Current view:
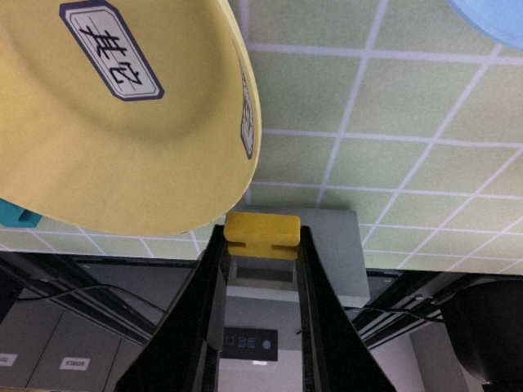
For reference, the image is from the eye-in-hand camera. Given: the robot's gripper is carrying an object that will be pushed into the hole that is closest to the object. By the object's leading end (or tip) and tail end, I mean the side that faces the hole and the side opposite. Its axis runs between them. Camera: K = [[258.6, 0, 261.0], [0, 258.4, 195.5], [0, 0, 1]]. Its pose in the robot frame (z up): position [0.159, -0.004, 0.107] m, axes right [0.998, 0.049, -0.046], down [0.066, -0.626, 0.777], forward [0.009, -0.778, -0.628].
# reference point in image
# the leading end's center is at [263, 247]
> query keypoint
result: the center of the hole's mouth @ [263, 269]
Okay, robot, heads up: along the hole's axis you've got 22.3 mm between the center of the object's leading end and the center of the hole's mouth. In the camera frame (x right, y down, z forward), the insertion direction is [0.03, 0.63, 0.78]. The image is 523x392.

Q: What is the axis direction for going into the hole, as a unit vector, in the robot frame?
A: [0.08, -1.00, 0.00]
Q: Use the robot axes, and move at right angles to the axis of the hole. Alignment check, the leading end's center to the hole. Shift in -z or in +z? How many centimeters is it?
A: +z, 0.2 cm
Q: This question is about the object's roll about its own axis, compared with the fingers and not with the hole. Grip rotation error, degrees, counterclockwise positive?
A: -4.5°
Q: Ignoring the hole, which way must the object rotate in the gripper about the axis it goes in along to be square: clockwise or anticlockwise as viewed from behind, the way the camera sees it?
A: anticlockwise
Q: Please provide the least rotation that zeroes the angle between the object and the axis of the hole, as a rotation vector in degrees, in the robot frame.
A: [1, 0, 0]
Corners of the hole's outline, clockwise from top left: [235, 257], [294, 262], [294, 282], [231, 277]
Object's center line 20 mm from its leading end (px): [262, 226]
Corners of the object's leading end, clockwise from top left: [233, 236], [296, 241], [296, 260], [229, 255]
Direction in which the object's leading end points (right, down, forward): [0.03, 0.64, 0.76]
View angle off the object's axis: 28.8°
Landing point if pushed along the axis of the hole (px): [264, 266]
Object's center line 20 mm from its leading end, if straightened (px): [262, 226]
